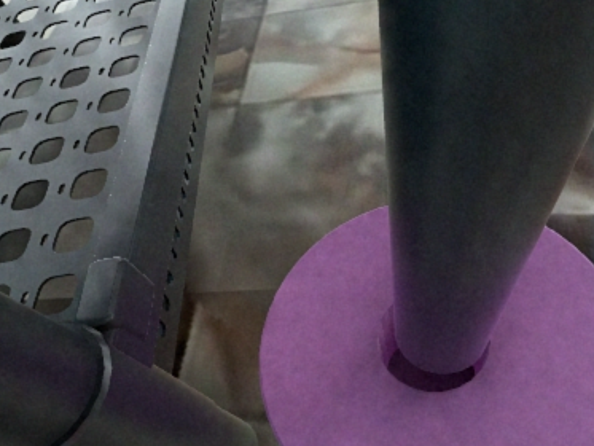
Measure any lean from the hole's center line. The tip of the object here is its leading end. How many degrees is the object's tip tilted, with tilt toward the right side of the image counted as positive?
-2°

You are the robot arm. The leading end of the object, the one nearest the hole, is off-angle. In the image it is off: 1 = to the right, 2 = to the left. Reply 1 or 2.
2

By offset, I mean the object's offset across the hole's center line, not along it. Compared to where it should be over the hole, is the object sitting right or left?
right

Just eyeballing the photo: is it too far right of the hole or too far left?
It's too far right.
